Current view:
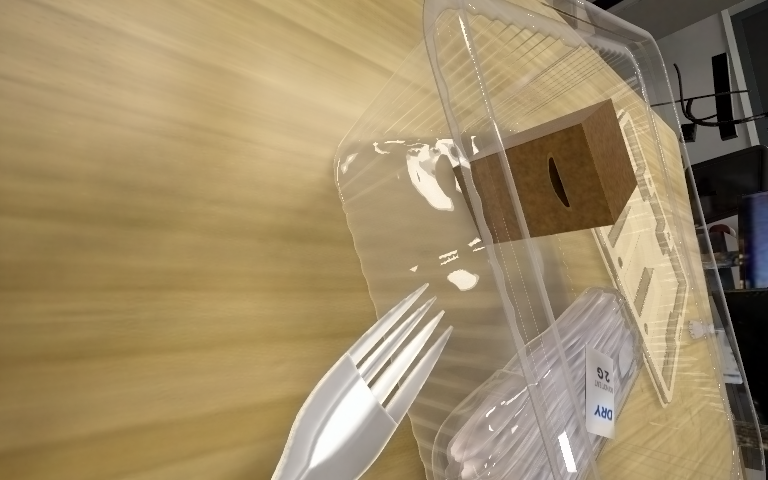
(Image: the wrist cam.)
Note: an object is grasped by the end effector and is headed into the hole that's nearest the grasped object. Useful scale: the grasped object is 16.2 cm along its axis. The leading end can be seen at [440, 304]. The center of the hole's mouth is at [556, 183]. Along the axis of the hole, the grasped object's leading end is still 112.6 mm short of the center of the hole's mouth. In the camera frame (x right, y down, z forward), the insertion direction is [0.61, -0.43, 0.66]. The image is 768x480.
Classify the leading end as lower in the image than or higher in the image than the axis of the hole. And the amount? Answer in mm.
Higher, 1 mm
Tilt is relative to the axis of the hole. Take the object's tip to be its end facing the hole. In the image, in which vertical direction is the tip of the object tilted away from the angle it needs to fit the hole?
Up
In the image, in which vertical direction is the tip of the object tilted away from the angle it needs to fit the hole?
Up
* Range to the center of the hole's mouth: 21.9 cm
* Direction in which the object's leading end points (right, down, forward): [0.59, -0.53, 0.61]
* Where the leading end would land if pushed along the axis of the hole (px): [557, 182]
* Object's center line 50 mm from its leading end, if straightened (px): [327, 421]
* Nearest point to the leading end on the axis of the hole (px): [439, 304]
